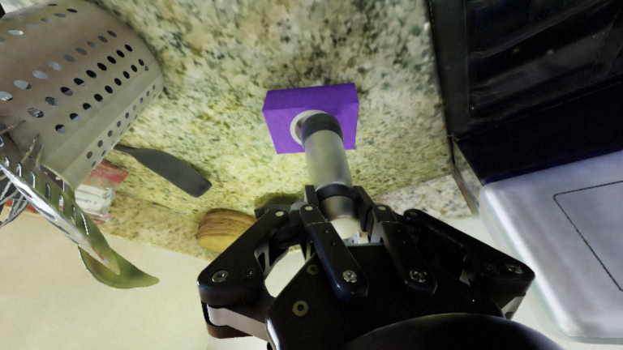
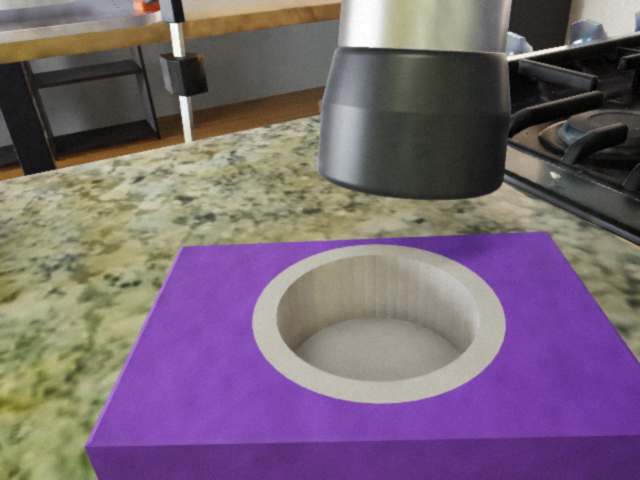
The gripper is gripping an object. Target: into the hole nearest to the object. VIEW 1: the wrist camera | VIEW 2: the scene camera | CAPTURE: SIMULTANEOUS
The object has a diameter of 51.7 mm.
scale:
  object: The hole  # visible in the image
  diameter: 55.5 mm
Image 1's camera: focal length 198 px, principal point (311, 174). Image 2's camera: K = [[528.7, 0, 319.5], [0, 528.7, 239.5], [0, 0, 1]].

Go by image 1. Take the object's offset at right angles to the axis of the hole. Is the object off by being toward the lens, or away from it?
Toward the lens, 22.4 mm.
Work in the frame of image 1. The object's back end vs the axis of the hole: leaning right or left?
right
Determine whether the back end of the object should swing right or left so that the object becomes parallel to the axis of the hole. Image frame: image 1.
left
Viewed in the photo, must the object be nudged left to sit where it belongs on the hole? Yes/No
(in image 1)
Yes
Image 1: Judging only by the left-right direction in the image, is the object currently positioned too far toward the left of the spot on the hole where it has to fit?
No
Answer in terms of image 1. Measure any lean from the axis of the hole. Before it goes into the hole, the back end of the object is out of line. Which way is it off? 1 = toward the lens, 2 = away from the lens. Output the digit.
1
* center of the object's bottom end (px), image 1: (320, 132)
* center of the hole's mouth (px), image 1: (314, 130)
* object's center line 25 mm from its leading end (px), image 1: (322, 142)
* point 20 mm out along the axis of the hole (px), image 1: (314, 140)
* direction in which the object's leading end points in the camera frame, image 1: [-0.06, -0.66, 0.75]
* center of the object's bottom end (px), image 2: (407, 177)
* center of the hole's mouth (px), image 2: (375, 308)
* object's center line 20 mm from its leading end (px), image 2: (414, 105)
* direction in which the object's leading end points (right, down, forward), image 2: [-0.04, 0.94, 0.34]
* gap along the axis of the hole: 29.5 mm
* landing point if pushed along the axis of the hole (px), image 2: (405, 264)
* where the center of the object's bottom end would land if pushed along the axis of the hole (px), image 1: (320, 117)
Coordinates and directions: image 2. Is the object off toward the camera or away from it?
away
